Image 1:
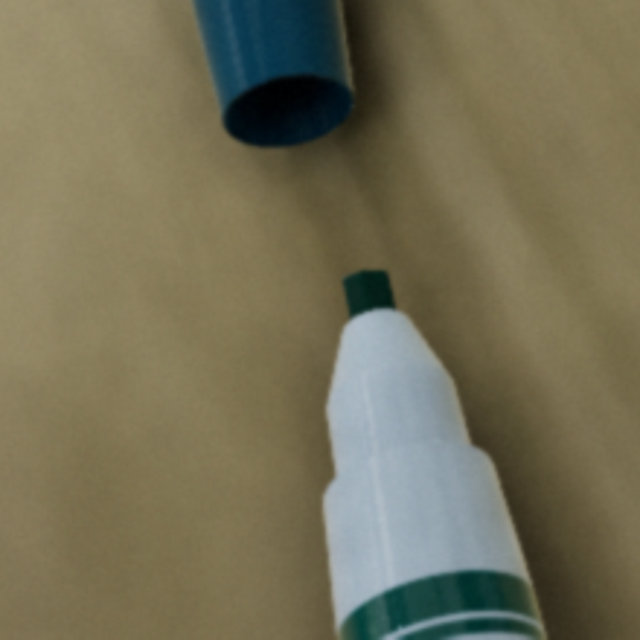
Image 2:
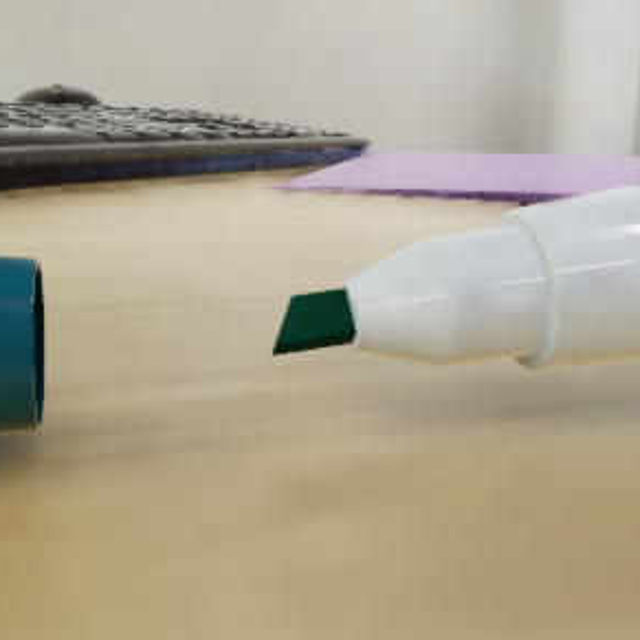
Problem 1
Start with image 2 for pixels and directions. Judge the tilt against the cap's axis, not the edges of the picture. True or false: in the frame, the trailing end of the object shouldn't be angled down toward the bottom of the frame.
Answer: False

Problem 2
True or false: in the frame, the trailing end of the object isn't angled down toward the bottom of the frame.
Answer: True

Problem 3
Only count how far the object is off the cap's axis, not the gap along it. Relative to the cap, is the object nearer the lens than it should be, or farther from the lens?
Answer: Farther

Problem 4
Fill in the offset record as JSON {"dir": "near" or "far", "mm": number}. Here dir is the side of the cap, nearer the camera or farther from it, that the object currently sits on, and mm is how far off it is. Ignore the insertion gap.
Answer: {"dir": "far", "mm": 3.7}
